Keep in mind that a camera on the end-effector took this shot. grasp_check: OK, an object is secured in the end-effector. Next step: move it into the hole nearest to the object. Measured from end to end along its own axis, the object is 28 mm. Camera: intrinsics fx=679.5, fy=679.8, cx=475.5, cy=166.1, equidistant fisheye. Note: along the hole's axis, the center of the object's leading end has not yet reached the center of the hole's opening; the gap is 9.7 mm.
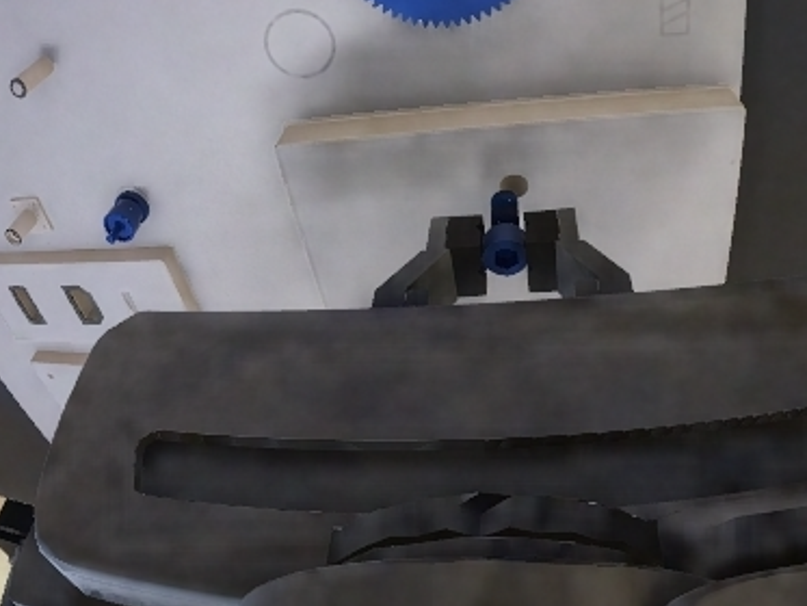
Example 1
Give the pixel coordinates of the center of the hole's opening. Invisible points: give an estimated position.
(514, 186)
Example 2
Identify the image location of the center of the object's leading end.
(504, 199)
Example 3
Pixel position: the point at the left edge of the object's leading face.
(490, 199)
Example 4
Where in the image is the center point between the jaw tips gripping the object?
(505, 228)
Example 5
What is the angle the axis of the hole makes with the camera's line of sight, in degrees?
34
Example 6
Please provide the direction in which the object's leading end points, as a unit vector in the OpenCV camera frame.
[0.04, -0.54, 0.84]
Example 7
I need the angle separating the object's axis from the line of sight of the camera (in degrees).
35
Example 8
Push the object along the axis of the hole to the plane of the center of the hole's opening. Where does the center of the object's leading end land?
(504, 182)
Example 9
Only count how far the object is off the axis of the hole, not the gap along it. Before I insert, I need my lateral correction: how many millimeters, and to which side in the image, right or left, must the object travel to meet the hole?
3.1 mm, right
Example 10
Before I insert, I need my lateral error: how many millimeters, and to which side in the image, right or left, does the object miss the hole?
3.1 mm, left
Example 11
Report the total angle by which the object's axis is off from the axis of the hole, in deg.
1
